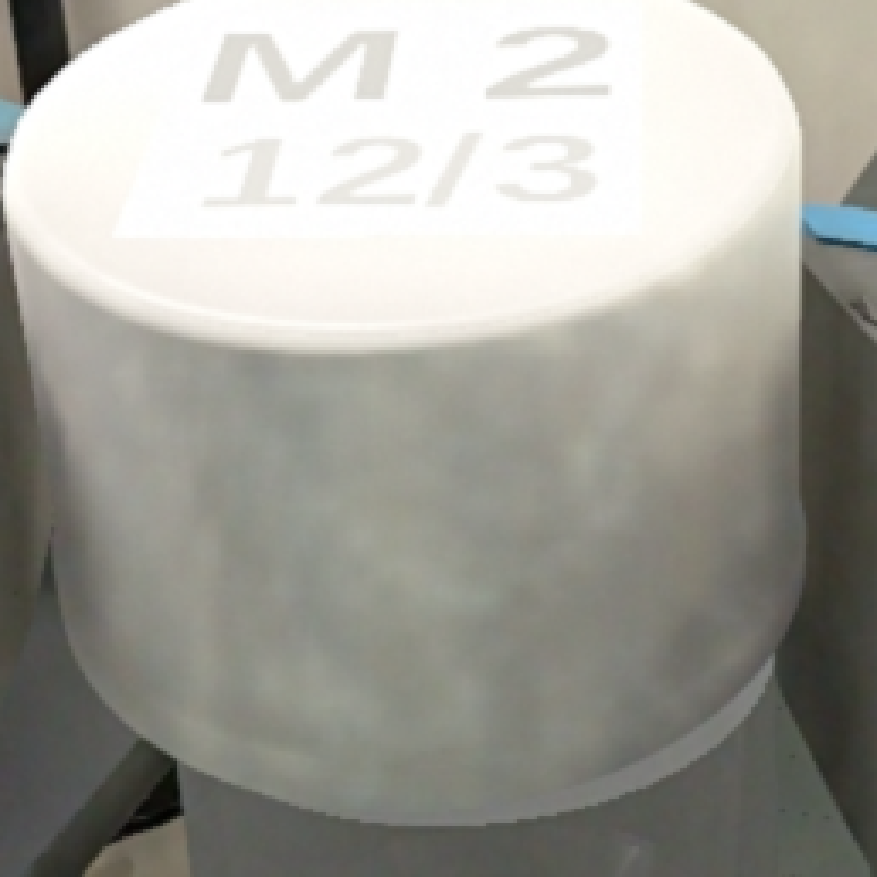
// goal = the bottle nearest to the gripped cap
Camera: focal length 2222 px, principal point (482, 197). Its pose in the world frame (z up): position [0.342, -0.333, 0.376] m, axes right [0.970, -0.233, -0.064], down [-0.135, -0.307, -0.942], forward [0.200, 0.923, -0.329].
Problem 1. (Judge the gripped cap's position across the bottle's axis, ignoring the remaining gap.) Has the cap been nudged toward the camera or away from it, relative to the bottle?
Toward it
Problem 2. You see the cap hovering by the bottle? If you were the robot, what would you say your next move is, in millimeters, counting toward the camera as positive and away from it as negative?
-1.9 mm
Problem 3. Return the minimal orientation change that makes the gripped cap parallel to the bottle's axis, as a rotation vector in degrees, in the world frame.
[-11, 2, 0]
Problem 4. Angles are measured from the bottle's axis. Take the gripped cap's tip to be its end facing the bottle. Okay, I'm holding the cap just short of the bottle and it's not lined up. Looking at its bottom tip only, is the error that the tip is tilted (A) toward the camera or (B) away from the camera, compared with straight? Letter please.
B
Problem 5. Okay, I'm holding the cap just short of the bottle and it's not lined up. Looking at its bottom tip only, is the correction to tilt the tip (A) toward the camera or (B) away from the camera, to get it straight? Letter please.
A
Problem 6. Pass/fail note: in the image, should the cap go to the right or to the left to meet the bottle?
To the right
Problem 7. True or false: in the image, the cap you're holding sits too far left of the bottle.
True
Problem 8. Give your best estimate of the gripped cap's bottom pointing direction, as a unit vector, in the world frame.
[0.03, 0.19, -0.98]
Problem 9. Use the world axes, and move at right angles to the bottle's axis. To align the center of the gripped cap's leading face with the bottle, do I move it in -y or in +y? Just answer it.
+y
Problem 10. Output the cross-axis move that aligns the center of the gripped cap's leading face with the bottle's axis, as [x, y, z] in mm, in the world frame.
[1.9, 1.5, 0.0]
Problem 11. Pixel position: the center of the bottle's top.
(470, 645)
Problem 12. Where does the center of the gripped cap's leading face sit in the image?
(432, 536)
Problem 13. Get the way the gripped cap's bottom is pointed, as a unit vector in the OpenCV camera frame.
[0.05, 0.86, 0.51]
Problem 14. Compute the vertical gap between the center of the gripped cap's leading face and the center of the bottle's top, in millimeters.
8.2 mm
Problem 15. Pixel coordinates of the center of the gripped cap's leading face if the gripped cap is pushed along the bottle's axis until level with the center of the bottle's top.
(443, 664)
